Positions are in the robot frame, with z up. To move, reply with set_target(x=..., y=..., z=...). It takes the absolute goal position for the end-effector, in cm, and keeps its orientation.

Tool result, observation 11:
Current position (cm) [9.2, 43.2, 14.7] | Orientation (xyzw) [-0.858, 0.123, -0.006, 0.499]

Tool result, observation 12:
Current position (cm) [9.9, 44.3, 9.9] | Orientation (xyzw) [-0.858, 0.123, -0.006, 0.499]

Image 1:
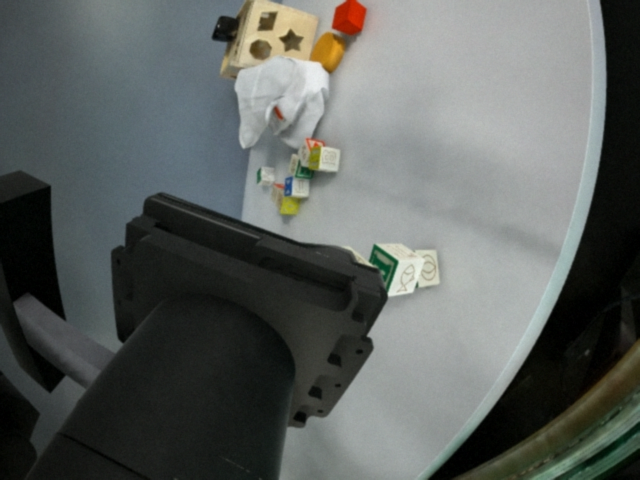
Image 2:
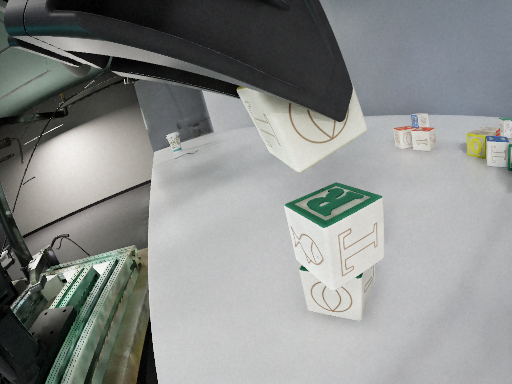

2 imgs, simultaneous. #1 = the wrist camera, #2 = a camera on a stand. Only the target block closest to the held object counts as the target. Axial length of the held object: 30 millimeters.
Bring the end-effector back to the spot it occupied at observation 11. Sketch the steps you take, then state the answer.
Now at [9.9, 44.3, 9.9]
Move by [-0.7, -1.1, 4.8]
x: 9.9 - 0.7 = 9.2
y: 44.3 - 1.1 = 43.2
z: 9.9 + 4.8 = 14.7
Answer: set_target(x=9.2, y=43.2, z=14.7)
